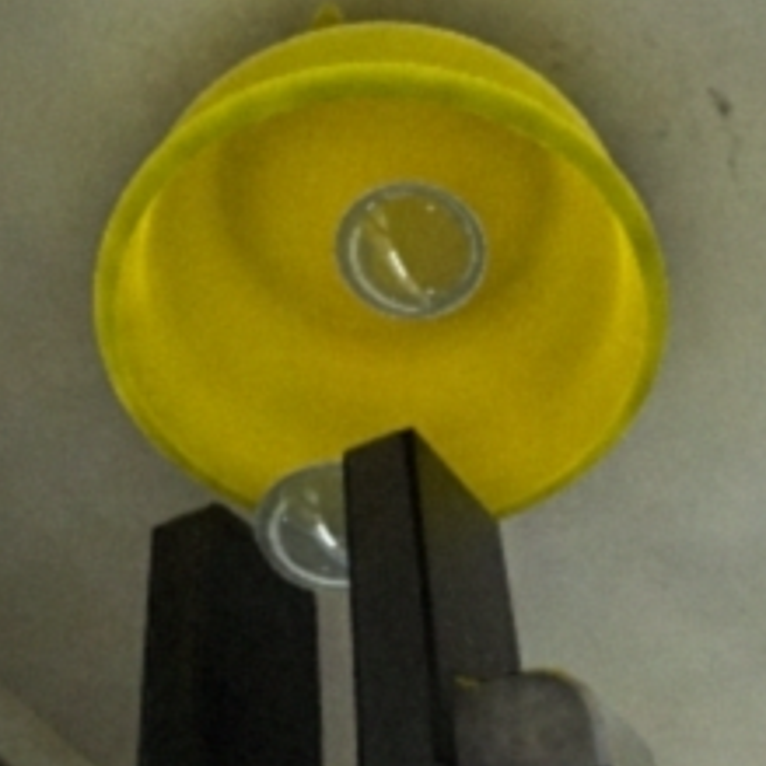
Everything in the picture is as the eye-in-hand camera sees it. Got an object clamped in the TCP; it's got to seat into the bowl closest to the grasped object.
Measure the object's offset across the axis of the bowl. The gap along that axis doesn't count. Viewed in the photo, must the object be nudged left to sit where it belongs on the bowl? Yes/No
No
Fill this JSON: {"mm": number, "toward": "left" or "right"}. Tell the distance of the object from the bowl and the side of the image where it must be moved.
{"mm": 3, "toward": "right"}
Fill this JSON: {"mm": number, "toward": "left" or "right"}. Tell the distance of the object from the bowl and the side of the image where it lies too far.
{"mm": 3, "toward": "left"}
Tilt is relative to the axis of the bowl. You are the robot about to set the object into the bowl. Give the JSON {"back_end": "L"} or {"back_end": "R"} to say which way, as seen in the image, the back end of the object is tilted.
{"back_end": "R"}
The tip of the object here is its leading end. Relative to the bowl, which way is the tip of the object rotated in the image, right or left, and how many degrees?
Left, 4 degrees
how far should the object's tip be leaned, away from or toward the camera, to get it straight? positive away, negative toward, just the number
+7°
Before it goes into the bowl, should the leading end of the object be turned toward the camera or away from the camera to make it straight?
away
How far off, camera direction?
20 mm too far from the camera.
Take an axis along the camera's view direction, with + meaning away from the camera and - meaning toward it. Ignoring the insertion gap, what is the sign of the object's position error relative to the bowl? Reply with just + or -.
+
